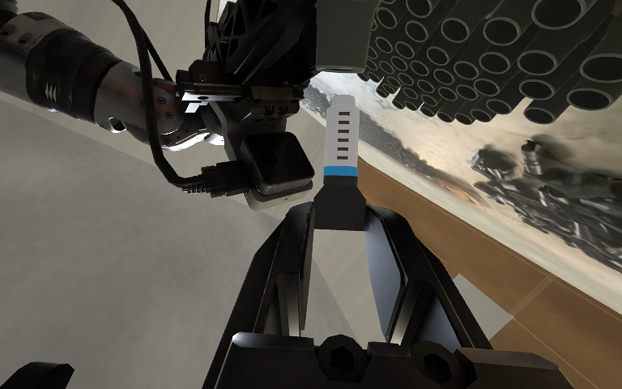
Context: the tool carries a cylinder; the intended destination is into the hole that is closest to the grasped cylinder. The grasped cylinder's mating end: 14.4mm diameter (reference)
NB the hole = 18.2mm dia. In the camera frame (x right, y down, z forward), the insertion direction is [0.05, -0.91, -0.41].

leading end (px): (343, 98)
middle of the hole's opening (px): (339, 70)
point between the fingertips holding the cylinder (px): (338, 207)
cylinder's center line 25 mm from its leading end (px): (341, 155)
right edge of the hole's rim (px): (362, 71)
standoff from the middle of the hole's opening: 10.9 mm
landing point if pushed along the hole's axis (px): (346, 70)
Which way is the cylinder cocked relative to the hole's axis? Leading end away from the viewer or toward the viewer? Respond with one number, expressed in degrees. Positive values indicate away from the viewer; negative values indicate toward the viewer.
21.2
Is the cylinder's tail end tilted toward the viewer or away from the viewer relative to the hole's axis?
toward
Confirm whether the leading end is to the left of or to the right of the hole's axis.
right
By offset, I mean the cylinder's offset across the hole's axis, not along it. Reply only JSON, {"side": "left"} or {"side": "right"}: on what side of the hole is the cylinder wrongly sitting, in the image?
{"side": "right"}
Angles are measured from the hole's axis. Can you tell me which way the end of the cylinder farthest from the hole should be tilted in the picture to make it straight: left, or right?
Left
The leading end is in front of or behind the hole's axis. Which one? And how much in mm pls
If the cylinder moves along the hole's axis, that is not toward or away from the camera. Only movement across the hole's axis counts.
Hard to tell from this view: somewhere between 3.0 mm in front and 14.0 mm behind. I'd look again from closer, or from another side.
